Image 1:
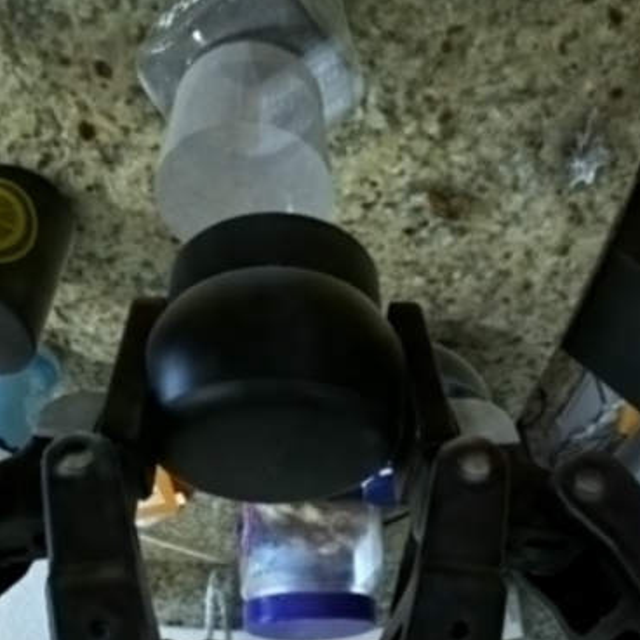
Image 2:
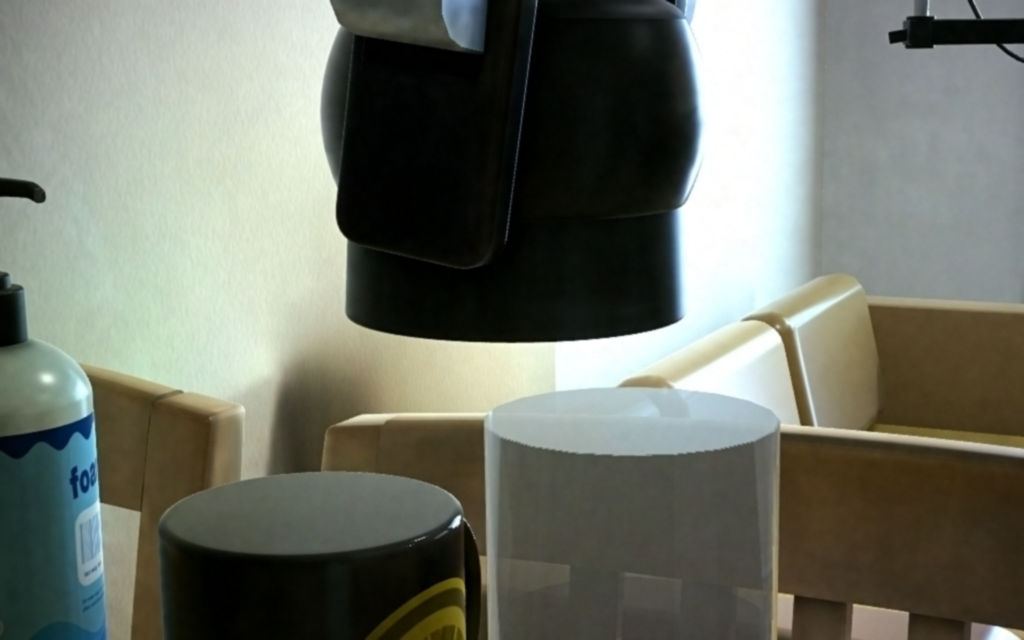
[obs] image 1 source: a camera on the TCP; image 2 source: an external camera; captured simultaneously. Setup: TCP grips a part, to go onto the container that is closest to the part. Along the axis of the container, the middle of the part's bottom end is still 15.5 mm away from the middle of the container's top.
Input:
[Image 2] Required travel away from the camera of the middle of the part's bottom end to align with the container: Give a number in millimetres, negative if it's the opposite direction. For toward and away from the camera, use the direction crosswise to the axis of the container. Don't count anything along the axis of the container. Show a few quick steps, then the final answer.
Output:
Image 2: leading end at [515, 312], container at [630, 417]
Image 1: leading end at [273, 291], container at [243, 199]
Let g be the gap along the axis, d the offset away from image 2's camera, and s the offset to the right in image 2
s ≈ -16.1 mm
In image 2 it looks 14.8 mm out along the axis: 0.97 g + 0.23 d + 0.01 s = 14.8
In image 1 it looks 8.0 mm across the axis (right is positive): -0.89 d - 0.46 s = 8.0
Solving: g = 15.6 mm, d = -0.7 mm
Answer: +0.7
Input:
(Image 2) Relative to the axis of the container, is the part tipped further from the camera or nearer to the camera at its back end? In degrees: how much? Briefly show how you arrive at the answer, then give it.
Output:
If it were straight, the part would be seen about 80° from end-on
It's seen about 80° from end-on
Its back end leans 80 - 80 = 0°
Answer: 0°
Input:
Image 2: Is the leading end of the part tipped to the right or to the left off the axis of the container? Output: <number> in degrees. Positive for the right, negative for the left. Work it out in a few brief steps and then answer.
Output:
Leading end at [515, 312]
10 mm back along its center line: [515, 241]
If it were straight, that would be at [514, 241]
The difference has a component of 0.7 px to the right
At about 7.17 px/mm, that's 0.7 / 7.17 = 0.1 mm
Its back end leans asin(0.1 / 10) = 1° that way, so its leading end points to the left
Answer: -1
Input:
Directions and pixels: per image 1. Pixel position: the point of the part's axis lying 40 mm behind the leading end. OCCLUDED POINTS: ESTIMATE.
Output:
[271, 447]
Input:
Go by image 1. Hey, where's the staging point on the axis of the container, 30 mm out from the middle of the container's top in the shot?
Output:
[237, 296]
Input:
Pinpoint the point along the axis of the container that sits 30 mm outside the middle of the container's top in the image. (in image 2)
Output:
[630, 207]
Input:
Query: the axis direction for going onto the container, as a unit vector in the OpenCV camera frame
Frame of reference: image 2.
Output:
[0.01, 0.99, 0.17]
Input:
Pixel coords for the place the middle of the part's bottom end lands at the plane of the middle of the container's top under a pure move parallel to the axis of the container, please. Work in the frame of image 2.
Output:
[517, 419]
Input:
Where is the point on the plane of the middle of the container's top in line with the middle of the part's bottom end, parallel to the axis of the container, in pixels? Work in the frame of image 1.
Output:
[273, 245]
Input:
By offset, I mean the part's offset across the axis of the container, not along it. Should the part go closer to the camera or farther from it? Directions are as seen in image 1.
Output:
Closer
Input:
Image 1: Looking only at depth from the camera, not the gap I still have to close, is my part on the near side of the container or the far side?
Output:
It's on the far side.
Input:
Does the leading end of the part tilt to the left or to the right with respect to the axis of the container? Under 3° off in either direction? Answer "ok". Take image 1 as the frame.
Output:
ok
